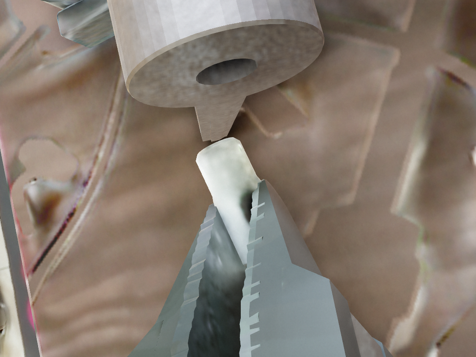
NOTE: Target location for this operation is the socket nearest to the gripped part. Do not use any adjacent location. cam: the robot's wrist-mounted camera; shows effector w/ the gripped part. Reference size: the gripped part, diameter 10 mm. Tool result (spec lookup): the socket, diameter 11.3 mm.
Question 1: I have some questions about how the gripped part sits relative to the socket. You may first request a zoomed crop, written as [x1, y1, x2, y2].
[80, 10, 330, 260]
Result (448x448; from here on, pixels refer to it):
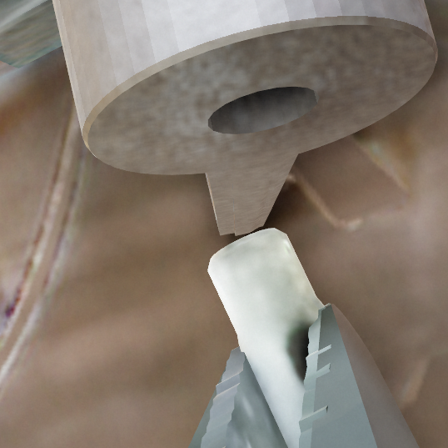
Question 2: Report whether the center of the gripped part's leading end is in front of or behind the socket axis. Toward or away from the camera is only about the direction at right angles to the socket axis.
Behind
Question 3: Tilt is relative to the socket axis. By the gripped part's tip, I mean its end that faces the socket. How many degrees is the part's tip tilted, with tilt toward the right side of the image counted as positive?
-11°
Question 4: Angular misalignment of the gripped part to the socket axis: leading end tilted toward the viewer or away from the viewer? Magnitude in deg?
Toward, 1°
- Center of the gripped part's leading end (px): (243, 245)
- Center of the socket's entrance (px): (263, 111)
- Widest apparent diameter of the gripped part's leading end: 86 px
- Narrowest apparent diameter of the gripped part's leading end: 17 px
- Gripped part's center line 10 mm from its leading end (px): (285, 332)
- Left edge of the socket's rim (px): (207, 125)
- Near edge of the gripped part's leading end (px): (240, 236)
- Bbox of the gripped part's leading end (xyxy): [204, 224, 282, 264]
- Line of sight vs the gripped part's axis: 79°
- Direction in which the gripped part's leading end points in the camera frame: [-0.43, -0.90, 0.12]
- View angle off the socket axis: 71°
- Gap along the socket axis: 12 mm
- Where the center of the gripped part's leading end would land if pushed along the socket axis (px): (217, 138)
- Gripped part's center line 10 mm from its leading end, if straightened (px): (266, 339)
